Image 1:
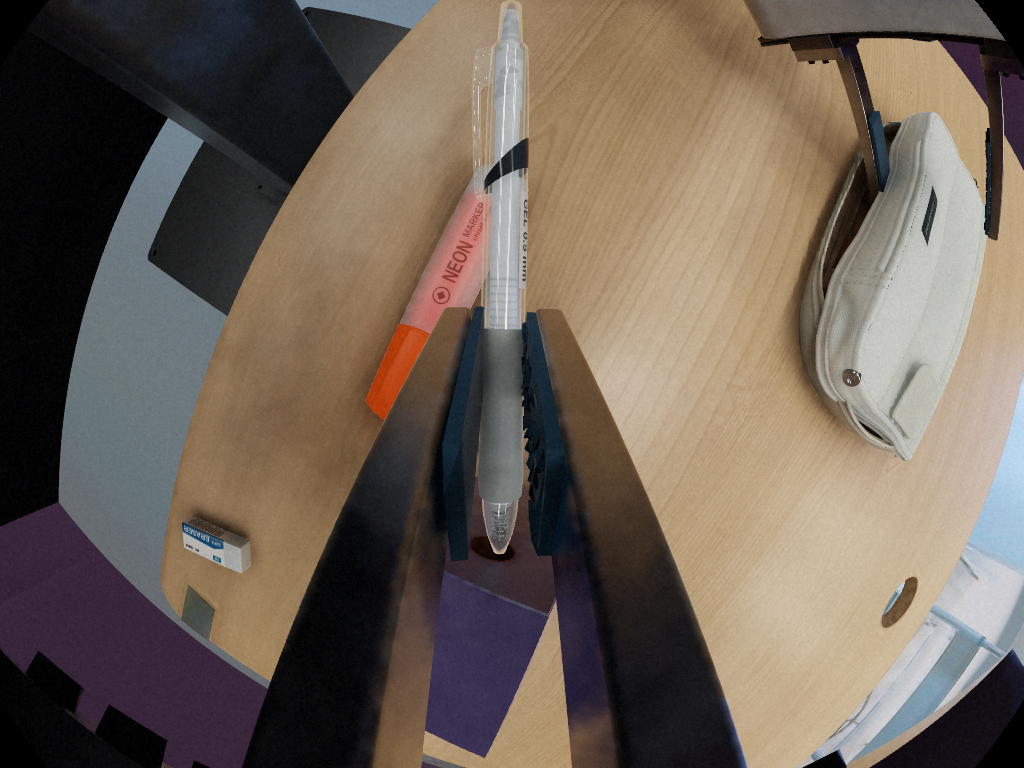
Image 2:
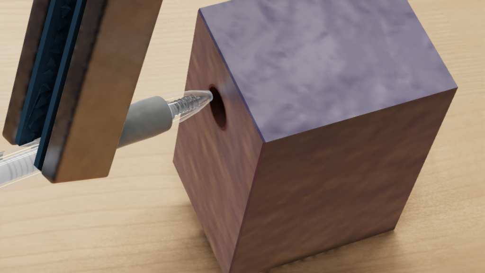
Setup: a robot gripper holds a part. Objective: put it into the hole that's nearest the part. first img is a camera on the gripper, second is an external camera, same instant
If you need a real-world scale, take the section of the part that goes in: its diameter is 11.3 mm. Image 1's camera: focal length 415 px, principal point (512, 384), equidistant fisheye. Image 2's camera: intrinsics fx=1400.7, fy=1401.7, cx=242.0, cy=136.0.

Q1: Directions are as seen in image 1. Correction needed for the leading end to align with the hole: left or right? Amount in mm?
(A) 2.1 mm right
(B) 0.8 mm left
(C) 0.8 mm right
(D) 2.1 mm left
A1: D
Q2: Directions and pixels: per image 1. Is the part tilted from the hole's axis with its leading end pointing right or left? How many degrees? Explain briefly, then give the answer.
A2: Leading end at (499, 550)
50 mm back along its center line: (501, 366)
If it were straight, that would be at (552, 371)
The difference has a component of 48.7 px left
At about 4.2 px/mm, that's 48.7 / 4.2 = 11.6 mm
Its rear end leans asin(11.6 / 50) = 13° that way, so its leading end points right
So: right, 13°
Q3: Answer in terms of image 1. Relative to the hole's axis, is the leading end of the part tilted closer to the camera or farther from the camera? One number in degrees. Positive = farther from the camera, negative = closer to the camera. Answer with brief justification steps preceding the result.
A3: If it were straight, the part would be seen about 62° from end-on
It's seen about 55° from end-on
Its rear end leans 62 - 55 = 7° closer to the camera, so its leading end points farther from the camera
So: 7
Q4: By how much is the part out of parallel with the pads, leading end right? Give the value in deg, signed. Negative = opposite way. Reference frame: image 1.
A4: 0
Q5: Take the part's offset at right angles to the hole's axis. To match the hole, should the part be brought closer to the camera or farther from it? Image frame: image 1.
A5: Farther
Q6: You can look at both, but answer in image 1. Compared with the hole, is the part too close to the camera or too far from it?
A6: Too close
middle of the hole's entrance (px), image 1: (492, 548)
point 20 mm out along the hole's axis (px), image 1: (511, 484)
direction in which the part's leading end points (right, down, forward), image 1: [-0.02, 0.98, 0.20]
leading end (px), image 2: (209, 95)
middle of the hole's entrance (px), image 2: (217, 107)
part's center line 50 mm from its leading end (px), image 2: (68, 147)
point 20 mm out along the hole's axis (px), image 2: (155, 124)
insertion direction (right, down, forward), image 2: [0.91, -0.26, 0.32]
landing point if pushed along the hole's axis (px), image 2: (215, 93)
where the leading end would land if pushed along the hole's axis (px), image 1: (497, 556)
